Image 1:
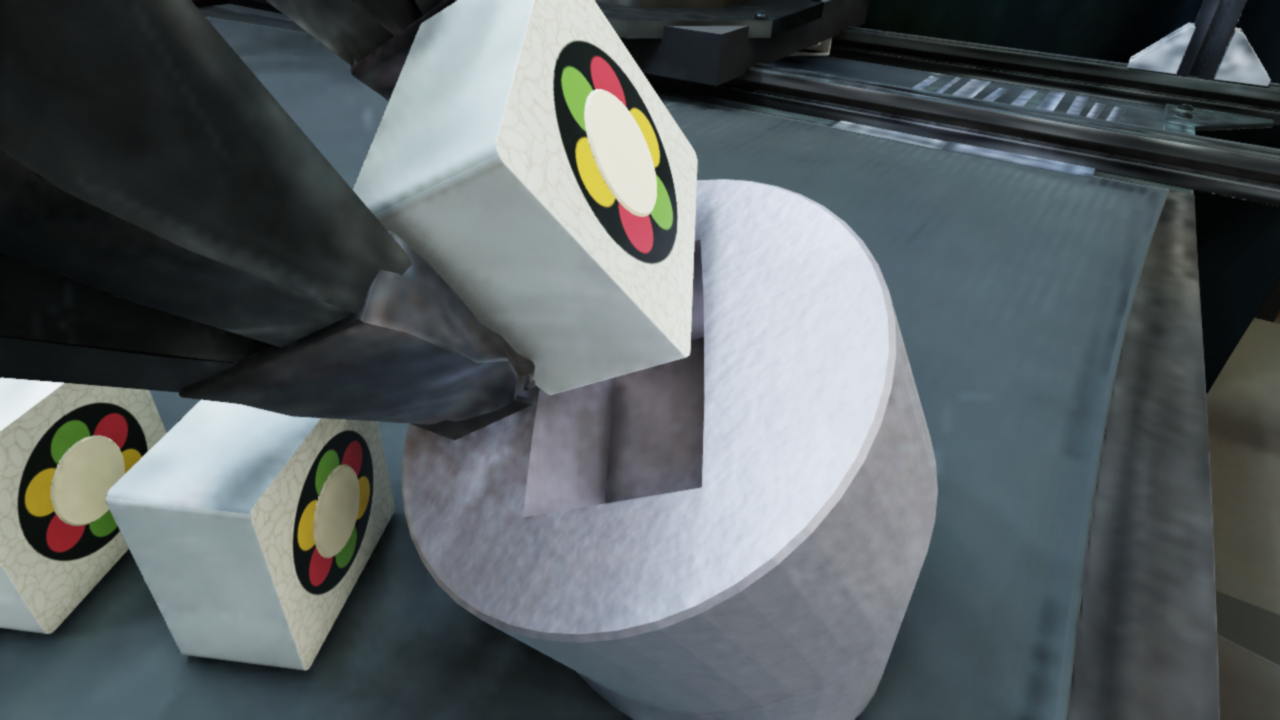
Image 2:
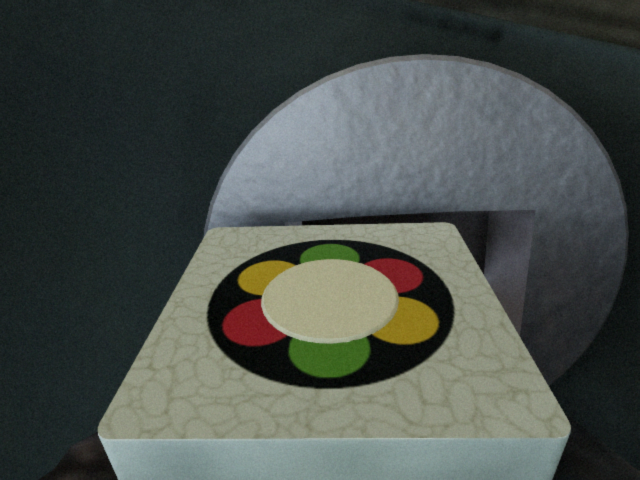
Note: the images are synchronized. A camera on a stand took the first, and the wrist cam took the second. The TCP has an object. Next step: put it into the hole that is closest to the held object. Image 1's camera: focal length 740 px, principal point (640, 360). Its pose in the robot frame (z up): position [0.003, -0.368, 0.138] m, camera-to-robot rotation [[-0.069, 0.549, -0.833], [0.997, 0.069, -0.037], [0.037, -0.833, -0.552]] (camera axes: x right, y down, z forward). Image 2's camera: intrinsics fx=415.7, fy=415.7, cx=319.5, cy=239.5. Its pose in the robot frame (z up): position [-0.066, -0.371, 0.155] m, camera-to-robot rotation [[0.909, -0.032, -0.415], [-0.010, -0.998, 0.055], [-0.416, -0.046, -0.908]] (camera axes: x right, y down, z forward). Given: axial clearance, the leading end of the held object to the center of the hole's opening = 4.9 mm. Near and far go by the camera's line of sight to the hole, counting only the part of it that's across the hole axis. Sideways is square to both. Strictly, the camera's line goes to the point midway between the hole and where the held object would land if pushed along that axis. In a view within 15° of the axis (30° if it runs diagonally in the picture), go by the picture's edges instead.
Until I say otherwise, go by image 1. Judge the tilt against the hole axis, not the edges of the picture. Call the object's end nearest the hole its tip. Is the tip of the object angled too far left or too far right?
Too far right
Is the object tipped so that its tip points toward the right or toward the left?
Its tip points toward the right.
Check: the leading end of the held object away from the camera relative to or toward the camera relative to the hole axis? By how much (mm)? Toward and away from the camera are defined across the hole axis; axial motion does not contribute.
Away, 10 mm
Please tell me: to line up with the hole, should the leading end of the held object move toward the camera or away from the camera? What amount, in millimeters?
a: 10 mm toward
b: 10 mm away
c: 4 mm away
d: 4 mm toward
a
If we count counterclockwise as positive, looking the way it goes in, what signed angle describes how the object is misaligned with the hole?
-2.5°
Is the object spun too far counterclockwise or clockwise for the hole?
Clockwise
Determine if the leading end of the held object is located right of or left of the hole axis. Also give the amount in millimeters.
Right, 9 mm
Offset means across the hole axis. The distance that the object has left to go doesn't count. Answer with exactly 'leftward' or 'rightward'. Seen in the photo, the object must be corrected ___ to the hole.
leftward
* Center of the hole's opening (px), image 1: (618, 367)
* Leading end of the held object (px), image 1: (629, 270)
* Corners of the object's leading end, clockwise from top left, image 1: (583, 203), (697, 155), (690, 361), (552, 399)
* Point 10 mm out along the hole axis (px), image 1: (585, 325)
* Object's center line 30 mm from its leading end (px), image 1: (494, 120)
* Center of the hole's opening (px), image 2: (406, 281)
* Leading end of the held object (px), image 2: (331, 281)
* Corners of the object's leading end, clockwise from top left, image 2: (209, 227), (453, 222), (439, 329), (228, 331)
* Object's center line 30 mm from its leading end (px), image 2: (331, 442)
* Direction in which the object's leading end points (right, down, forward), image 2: [0.02, -0.48, 0.88]
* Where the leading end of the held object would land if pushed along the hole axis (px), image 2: (332, 268)
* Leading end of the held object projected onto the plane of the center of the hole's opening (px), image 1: (643, 291)
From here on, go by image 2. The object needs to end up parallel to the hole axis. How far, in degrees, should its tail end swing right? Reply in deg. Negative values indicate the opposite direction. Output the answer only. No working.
-1.2
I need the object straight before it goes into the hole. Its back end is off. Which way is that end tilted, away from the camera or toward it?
Away from the camera.
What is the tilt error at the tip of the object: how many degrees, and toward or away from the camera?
6.6° toward the camera
